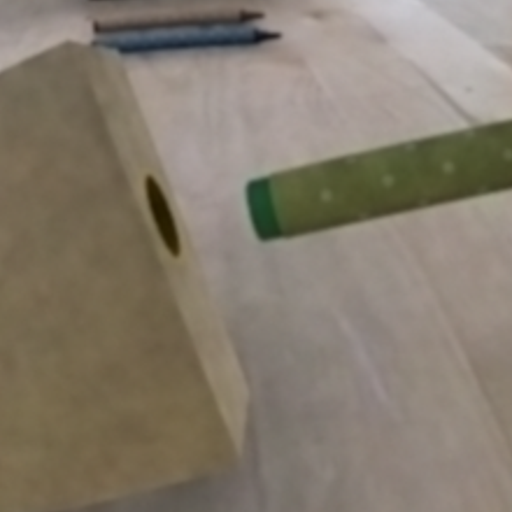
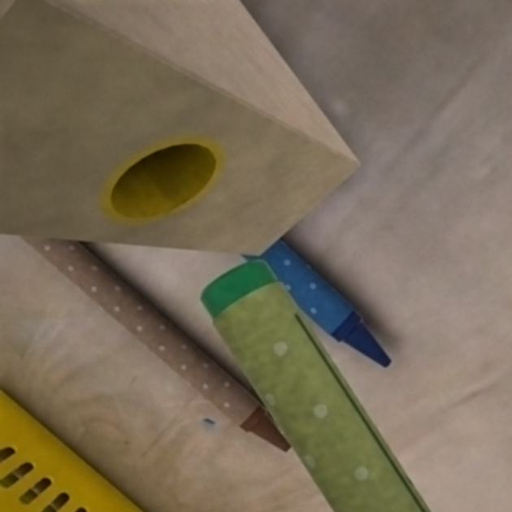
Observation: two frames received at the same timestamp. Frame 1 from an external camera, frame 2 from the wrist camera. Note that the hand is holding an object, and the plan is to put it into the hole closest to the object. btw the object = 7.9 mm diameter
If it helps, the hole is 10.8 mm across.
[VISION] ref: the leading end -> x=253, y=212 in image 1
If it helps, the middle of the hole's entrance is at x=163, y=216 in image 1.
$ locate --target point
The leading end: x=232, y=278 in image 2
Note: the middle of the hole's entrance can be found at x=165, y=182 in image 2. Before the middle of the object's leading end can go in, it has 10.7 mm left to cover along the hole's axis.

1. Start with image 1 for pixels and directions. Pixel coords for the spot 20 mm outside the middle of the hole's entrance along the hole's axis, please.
x=319, y=161

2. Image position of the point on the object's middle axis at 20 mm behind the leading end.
x=419, y=174

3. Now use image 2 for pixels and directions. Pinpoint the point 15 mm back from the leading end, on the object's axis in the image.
x=312, y=403

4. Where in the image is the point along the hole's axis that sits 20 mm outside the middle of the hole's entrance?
x=278, y=347

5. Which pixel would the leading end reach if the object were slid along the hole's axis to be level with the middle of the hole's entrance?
x=176, y=196

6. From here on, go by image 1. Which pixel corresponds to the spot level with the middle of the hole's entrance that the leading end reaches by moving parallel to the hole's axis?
x=170, y=241

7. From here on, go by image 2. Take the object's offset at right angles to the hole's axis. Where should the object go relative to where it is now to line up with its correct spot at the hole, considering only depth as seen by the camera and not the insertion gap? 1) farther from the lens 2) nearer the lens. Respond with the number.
2

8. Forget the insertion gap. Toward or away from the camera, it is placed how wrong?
Too far away from the camera

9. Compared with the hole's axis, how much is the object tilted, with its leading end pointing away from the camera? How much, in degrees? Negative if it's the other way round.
-6

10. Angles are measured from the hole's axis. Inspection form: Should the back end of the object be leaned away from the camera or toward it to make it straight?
The back end should be leaned 6° toward the camera.

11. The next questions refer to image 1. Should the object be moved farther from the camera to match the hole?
Yes

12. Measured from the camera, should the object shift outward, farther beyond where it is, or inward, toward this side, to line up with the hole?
Outward
